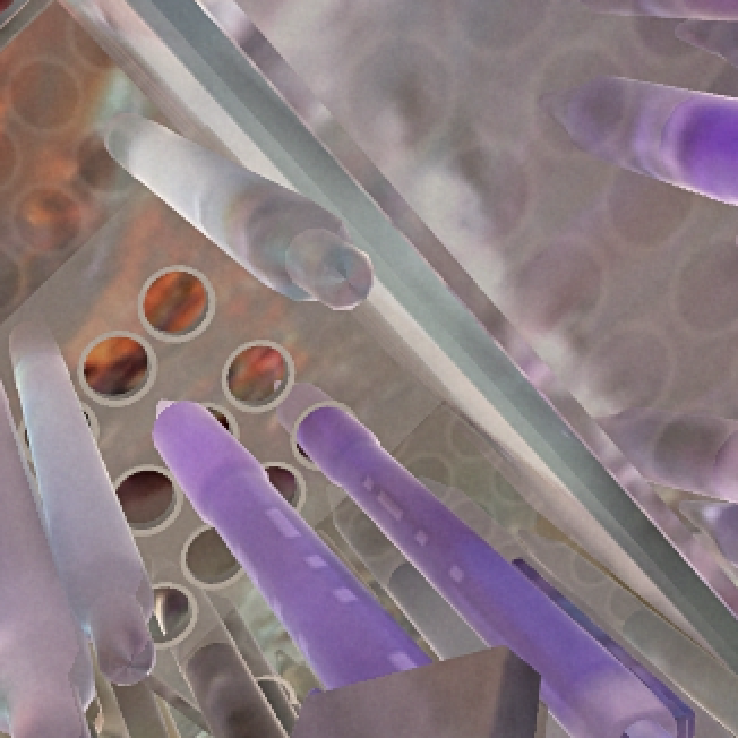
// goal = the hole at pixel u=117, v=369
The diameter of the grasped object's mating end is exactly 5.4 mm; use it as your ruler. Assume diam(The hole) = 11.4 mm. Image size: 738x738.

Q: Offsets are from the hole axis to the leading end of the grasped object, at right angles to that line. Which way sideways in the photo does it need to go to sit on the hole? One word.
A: left
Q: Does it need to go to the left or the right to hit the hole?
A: left
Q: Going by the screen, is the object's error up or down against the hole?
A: The error is down on the screen.
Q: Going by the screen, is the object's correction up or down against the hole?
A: The correction is up on the screen.
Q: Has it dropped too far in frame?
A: Yes
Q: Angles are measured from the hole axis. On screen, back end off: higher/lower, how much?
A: Higher, 2.3°
